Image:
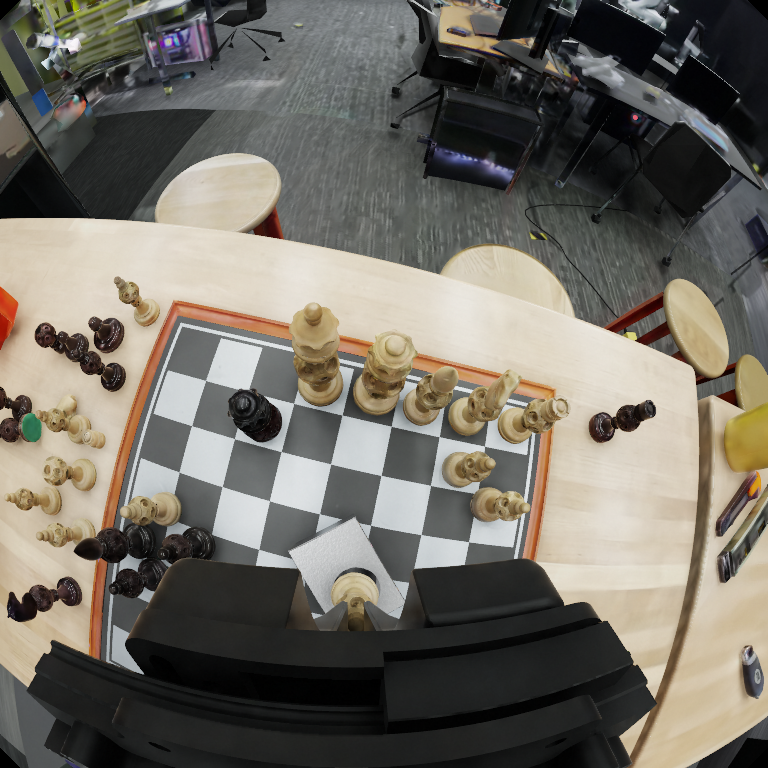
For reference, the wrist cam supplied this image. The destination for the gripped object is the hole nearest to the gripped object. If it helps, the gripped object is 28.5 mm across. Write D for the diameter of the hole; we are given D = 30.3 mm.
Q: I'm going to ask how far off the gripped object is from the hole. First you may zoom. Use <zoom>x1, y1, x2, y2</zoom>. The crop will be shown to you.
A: <zoom>290, 540, 420, 670</zoom>
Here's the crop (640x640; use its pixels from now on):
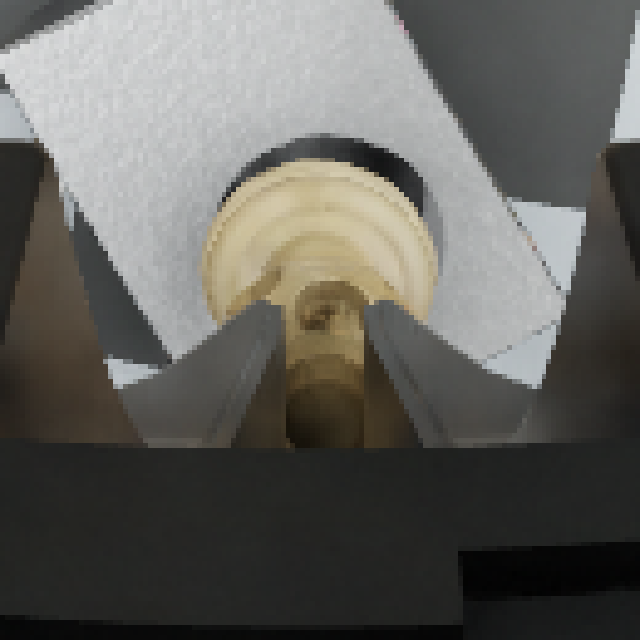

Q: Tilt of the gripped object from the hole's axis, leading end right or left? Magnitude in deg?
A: right, 1°

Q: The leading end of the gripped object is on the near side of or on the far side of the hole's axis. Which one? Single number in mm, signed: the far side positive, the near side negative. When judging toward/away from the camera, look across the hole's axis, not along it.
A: -1

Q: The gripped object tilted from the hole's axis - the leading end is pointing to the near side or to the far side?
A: far side
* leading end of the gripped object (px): (317,271)
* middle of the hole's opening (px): (328,245)
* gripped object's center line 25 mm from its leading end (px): (319,317)
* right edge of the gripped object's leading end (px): (436,258)
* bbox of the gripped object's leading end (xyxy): [200, 158, 435, 379]
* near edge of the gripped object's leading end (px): (303,159)
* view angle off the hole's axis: 15°
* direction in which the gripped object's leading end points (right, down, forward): [-0.09, 0.36, 0.93]
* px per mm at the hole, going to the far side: 7.1
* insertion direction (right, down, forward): [-0.11, 0.30, 0.95]

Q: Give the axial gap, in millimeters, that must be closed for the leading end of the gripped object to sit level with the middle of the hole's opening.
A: Unclear at this size: about 6 to 31 mm. A closer look would help.
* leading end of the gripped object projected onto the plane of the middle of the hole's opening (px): (314,240)
